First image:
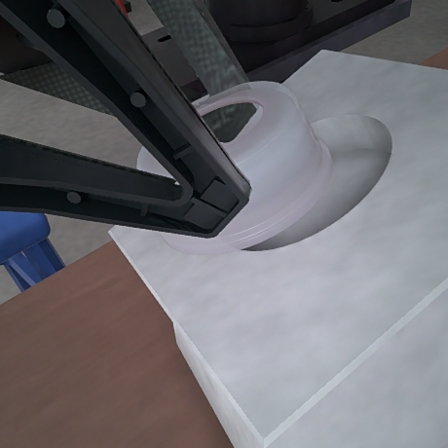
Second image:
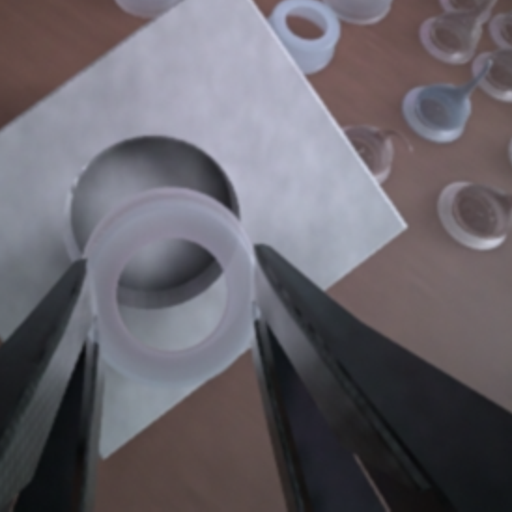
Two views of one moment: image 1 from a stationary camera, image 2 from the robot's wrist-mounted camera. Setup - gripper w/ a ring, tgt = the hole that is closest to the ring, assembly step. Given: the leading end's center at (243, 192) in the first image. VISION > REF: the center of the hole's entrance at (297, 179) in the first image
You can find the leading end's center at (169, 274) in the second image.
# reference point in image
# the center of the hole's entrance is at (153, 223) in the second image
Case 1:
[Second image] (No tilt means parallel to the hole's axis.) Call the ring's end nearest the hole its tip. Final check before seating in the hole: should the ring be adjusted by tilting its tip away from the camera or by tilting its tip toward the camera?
It should be adjusted by tilting its tip 8° toward the camera.
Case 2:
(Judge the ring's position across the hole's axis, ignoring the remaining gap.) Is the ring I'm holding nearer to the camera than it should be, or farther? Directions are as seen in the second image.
It's farther than it should be.
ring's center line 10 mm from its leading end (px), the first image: (226, 158)
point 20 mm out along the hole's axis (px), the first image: (256, 112)
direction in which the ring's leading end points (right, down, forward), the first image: [0.39, 0.70, 0.60]
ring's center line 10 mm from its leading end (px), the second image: (171, 284)
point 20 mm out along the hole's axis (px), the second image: (154, 248)
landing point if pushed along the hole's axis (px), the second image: (168, 267)
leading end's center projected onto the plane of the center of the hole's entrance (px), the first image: (253, 206)
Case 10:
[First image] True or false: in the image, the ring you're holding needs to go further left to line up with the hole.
False
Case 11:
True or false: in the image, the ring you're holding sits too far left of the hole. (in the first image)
True
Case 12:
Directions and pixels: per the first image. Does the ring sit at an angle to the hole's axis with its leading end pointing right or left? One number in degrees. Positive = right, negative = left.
-8
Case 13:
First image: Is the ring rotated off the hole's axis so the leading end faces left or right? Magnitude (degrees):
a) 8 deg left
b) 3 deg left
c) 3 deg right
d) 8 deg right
a
